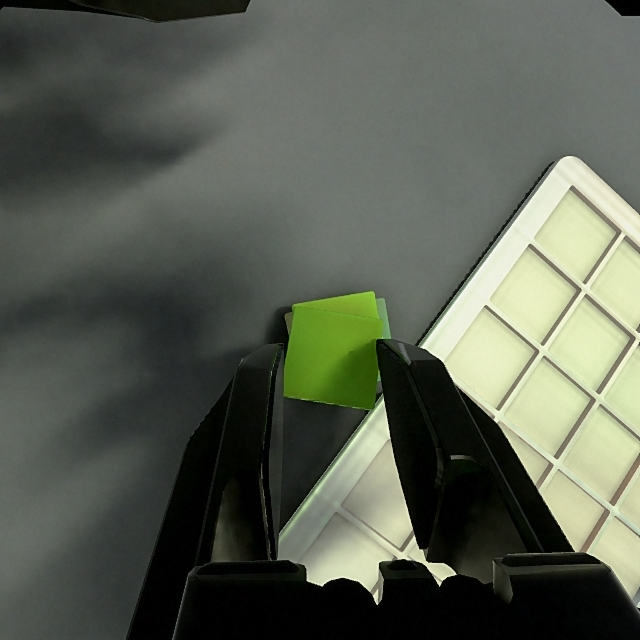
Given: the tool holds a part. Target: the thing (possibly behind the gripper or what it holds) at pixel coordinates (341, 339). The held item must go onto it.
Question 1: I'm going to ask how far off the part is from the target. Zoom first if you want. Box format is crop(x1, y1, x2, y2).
crop(230, 220, 470, 460)
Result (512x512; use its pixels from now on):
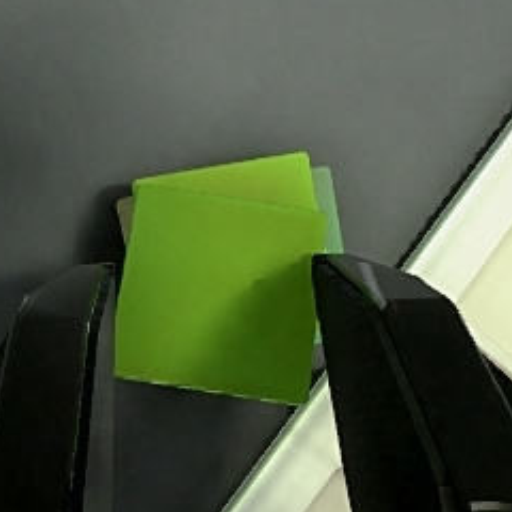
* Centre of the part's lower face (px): [218, 294]
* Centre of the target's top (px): [237, 254]
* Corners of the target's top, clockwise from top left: [131, 179], [307, 149], [340, 326], [164, 363]
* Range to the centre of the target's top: 12.1 cm
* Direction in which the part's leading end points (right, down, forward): [-0.04, 0.32, 0.95]
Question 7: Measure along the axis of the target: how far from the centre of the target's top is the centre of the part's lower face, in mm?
Unclear from nearly end-on: about 0 to 9 mm. A look from the side would settle it.
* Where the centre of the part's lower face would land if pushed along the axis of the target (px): [210, 292]
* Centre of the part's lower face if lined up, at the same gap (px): [247, 254]
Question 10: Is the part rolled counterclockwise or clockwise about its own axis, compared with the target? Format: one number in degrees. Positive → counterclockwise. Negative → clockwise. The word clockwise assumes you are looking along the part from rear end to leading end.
-21
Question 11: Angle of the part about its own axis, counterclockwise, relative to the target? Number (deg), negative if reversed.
-21
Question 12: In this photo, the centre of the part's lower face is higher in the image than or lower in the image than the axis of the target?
Lower
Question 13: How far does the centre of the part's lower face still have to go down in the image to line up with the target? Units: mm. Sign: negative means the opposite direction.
-5.5
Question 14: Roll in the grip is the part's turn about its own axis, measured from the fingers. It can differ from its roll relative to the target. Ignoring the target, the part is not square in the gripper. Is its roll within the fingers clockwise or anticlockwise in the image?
Clockwise
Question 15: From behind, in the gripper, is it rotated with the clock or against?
with
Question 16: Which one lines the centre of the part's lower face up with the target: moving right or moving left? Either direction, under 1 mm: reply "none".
Right
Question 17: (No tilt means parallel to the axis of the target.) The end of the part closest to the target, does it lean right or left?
It leans right.
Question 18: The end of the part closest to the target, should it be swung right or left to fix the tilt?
It should be swung left.
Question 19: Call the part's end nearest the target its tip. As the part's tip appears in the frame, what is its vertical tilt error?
Tip tilted down
